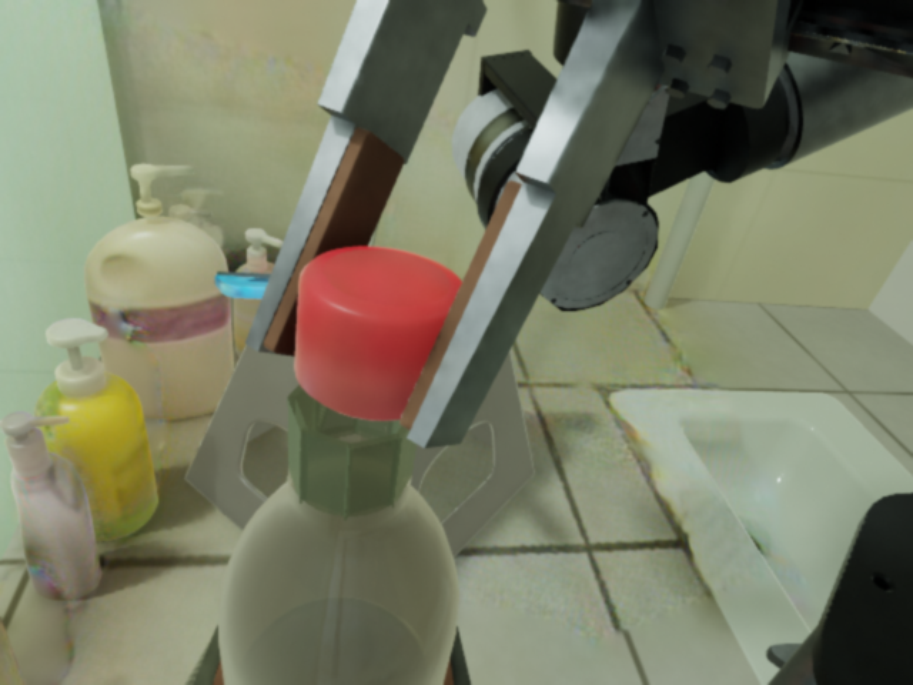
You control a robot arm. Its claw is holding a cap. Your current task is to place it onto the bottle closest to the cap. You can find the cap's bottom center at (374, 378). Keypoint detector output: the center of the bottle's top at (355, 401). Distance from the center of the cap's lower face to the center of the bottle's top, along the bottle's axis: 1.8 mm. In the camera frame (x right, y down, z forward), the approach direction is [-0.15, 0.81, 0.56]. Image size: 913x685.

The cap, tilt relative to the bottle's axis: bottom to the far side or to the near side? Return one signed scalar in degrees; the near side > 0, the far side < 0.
+3.9
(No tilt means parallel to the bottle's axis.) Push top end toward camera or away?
toward
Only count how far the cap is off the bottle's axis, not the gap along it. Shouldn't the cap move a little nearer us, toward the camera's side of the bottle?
Yes
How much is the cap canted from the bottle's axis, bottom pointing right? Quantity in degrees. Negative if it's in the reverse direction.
-1.4
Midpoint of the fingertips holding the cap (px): (353, 388)
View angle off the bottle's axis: 49.4°
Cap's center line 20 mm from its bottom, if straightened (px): (382, 293)
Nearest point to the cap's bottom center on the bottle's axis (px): (356, 394)
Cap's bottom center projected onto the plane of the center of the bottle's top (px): (373, 384)
